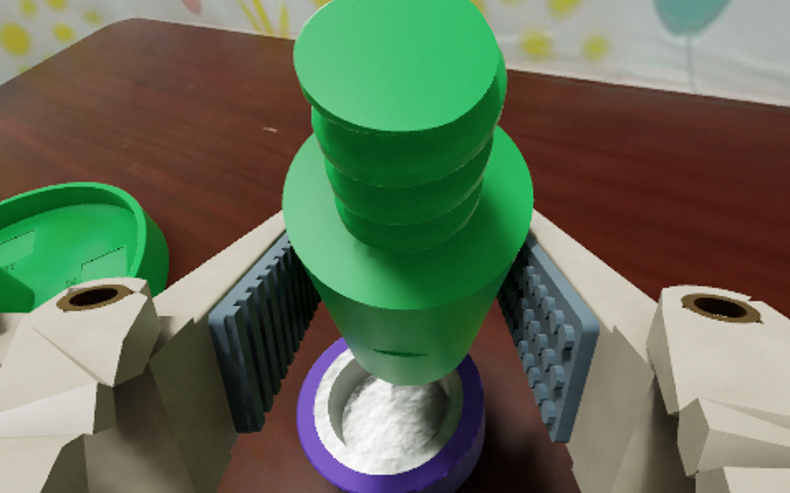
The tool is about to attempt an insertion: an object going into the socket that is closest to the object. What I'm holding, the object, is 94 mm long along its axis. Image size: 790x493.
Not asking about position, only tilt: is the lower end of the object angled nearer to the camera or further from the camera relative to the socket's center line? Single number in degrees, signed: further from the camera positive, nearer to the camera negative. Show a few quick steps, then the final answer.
Lower end at (409, 320)
50 mm back along its center line: (407, 243)
If it were straight, that would be at (373, 194)
The difference has a component of 48.4 px nearer to the camera
At about 3.11 px/mm, that's 48.4 / 3.11 = 15.6 mm
Its top leans asin(15.6 / 50) = 18° that way, so its lower end points further from the camera
Answer: 18
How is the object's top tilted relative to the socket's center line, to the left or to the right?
Right
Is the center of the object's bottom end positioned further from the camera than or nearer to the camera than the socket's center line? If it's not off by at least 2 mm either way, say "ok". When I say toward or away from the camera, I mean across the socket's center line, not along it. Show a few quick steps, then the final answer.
Lower end at (409, 320), socket at (386, 397)
Gap along the axis ≈ 26.0 mm
Pushed straight in, it lands at (420, 360)
Its miss has a component of 22.8 px further from the camera
Scale that way ≈ 2.42 px/mm
Offset = 22.8 / 2.42 = 9.4 mm
Answer: Further
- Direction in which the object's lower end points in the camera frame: [0.04, 0.30, 0.95]
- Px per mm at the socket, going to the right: 2.8
